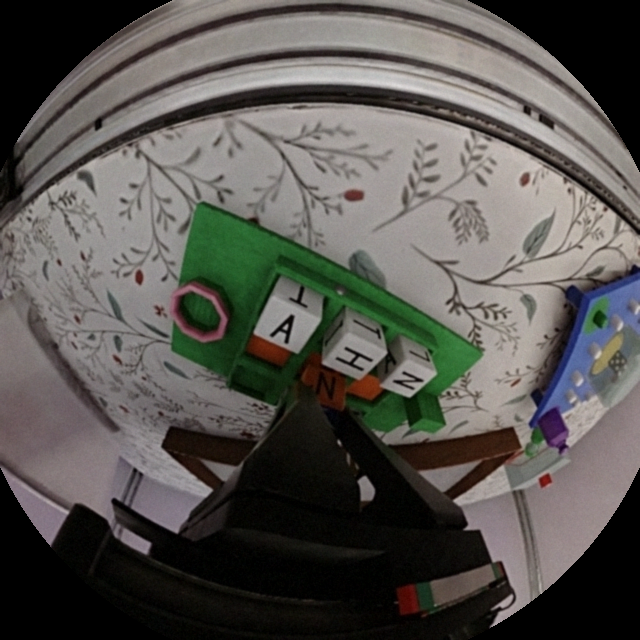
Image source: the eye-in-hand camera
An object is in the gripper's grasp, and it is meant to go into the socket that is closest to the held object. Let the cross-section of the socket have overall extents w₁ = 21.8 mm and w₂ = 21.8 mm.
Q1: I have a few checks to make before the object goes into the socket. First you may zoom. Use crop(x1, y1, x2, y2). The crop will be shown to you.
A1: crop(260, 310, 370, 420)
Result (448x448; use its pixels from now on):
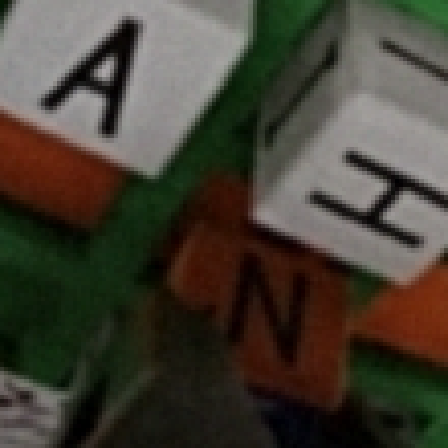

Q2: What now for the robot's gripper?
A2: Swing the object's tail end 5° right and 2° away from the camera, pivoting on its leading end. Turn it 6° clockwise, as seen from its tail end. Then slide it straight in.

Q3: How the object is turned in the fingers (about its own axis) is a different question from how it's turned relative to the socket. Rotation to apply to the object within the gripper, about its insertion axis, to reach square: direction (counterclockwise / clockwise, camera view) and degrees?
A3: clockwise, 13°

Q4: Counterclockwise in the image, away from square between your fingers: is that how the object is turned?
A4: Yes

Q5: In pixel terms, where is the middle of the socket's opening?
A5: (250, 262)

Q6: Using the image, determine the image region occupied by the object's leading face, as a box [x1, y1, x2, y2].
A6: [146, 212, 357, 366]

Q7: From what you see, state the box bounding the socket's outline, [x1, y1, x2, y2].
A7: [130, 168, 378, 340]

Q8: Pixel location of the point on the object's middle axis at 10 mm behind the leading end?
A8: (235, 357)

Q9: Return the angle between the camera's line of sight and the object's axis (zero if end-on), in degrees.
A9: 48

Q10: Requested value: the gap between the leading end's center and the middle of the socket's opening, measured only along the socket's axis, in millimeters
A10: 5.9

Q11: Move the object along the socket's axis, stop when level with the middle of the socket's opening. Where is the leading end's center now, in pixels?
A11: (250, 260)

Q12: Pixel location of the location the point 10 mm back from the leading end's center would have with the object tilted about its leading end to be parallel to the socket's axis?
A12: (242, 360)
